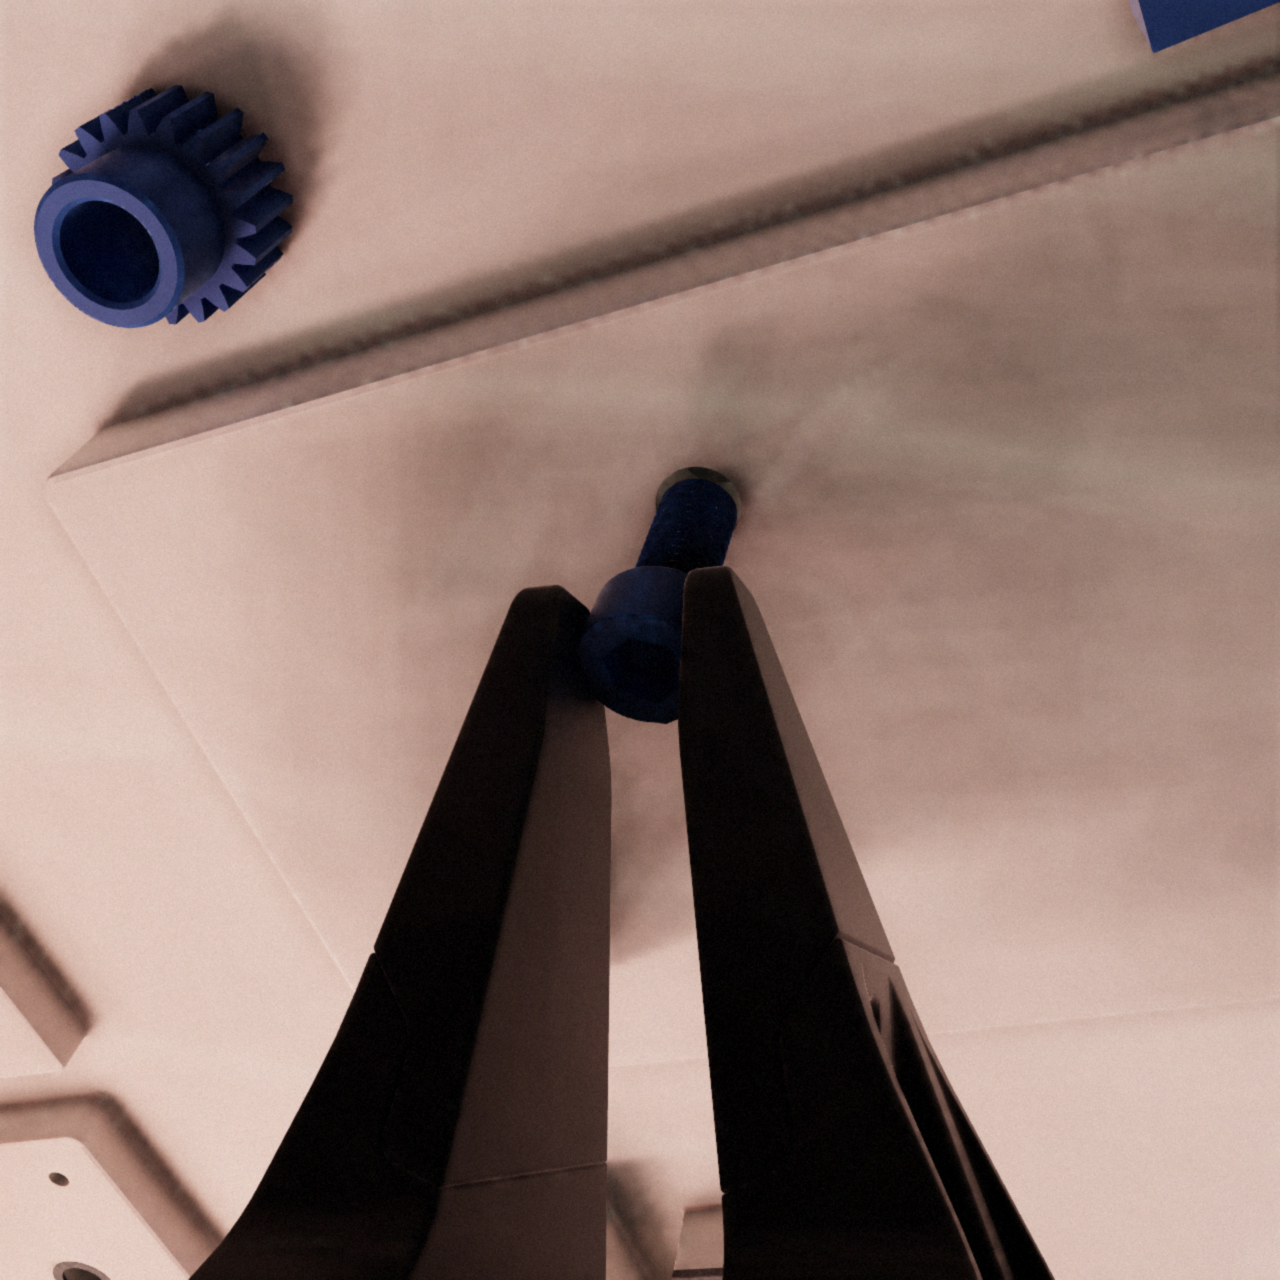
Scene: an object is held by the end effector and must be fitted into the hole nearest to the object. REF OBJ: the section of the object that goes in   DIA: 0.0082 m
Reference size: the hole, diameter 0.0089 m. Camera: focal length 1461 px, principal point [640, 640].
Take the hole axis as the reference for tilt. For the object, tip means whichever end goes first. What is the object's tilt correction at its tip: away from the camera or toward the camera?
The tip needs 4° away from the camera.
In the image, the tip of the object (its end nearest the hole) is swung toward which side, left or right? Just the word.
right
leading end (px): [699, 509]
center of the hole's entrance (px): [698, 506]
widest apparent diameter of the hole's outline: 85 px
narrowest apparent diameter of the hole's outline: 74 px
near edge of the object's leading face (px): [709, 477]
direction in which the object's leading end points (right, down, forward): [0.22, -0.59, 0.77]
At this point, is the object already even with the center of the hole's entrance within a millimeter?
yes
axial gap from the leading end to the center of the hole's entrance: 0.9 mm
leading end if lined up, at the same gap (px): [697, 510]
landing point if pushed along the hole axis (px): [700, 505]
